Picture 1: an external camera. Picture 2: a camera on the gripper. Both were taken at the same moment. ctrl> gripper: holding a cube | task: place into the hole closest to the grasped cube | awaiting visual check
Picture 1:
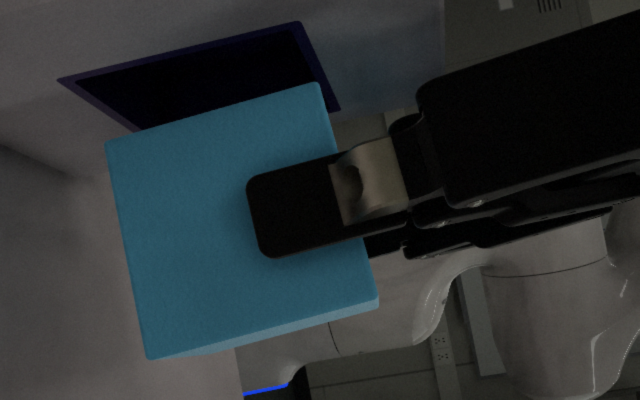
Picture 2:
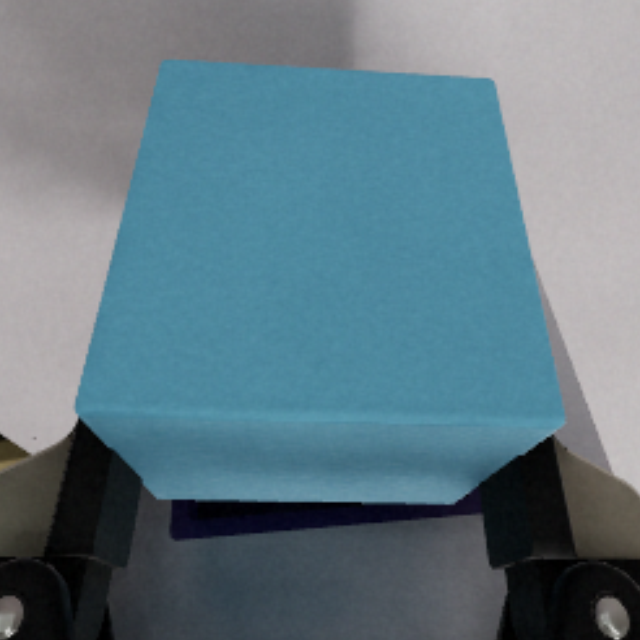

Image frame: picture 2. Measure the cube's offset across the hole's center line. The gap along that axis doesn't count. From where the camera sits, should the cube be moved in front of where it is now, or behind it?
behind
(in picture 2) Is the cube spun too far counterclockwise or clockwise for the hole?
Clockwise
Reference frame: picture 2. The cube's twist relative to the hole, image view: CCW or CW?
CW
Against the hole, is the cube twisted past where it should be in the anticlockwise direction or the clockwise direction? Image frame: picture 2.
clockwise
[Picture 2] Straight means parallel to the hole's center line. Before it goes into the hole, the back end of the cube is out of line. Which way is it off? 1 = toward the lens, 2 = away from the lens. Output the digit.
1
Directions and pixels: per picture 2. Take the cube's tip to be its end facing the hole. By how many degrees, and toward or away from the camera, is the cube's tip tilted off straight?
6 degrees, away from the camera.
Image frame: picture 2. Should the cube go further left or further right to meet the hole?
right
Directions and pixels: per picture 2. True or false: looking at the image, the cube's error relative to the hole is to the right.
False
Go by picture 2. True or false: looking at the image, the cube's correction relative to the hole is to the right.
True
